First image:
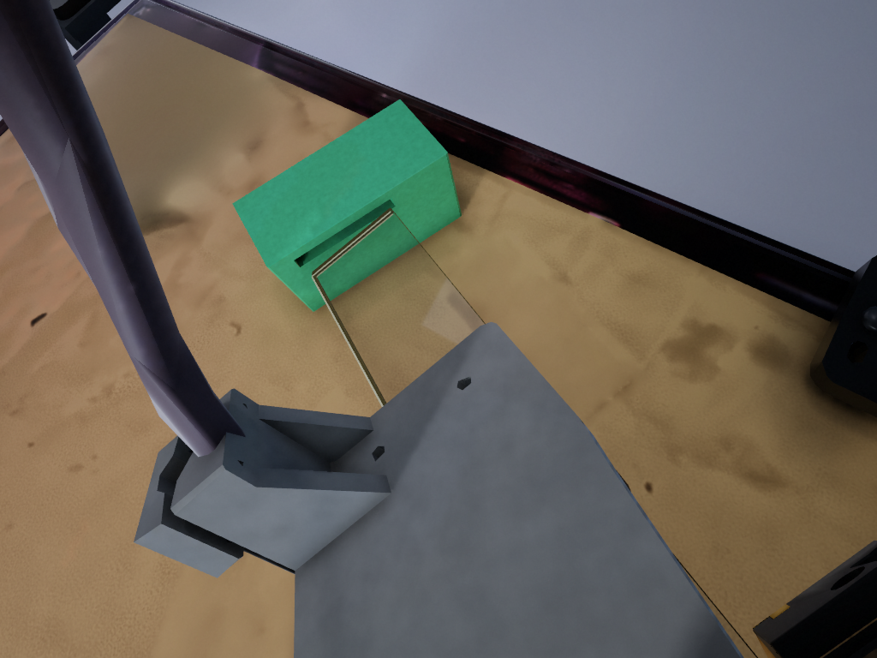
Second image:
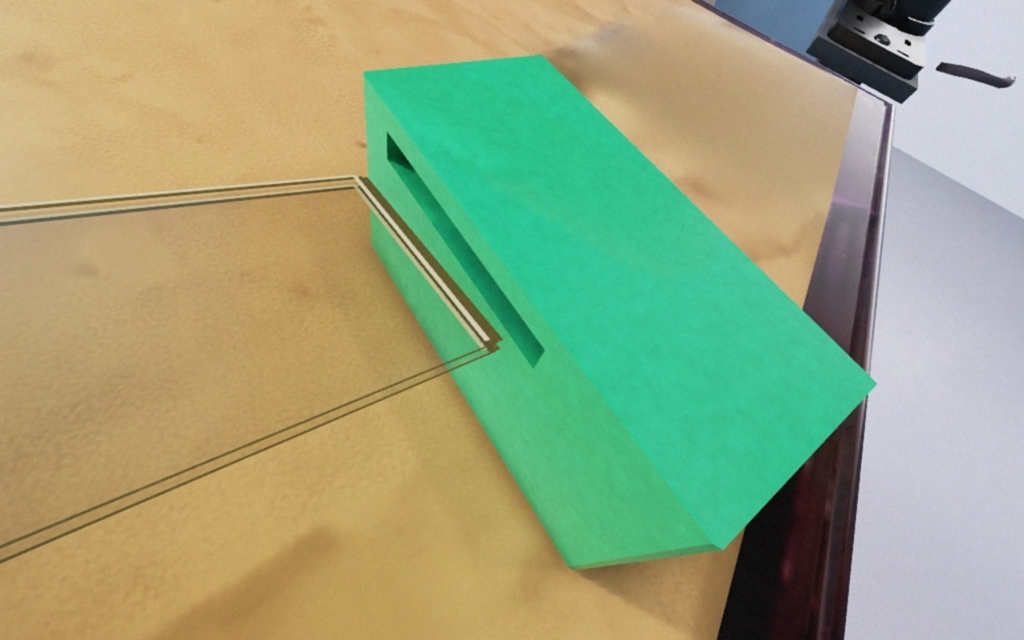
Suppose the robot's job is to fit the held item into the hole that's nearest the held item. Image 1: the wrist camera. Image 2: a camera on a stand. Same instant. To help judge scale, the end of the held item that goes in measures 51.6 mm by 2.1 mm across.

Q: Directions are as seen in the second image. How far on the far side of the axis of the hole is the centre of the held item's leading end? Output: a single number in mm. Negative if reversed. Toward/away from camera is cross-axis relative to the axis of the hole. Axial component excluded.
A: 0
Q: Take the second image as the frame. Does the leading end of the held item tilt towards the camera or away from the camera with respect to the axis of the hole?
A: Away
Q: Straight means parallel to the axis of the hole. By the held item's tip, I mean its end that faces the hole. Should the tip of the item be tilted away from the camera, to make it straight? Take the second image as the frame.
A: No
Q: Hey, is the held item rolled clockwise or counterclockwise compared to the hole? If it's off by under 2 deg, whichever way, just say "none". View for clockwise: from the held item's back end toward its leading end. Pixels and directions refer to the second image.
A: Counterclockwise
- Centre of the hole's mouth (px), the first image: (345, 232)
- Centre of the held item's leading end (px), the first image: (350, 240)
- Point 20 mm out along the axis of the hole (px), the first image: (364, 260)
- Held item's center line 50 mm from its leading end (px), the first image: (396, 309)
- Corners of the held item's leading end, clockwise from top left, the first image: (310, 272), (389, 206), (391, 208), (313, 274)
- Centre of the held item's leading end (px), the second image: (426, 248)
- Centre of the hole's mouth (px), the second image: (453, 239)
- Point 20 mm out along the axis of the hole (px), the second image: (348, 273)
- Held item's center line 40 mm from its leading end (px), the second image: (149, 308)
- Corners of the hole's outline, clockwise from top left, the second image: (387, 131), (545, 350), (533, 368), (387, 159)
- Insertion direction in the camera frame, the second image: [0.81, -0.36, 0.47]
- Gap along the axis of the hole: 6 mm
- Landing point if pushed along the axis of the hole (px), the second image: (453, 240)
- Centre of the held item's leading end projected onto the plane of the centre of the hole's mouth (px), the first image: (345, 233)
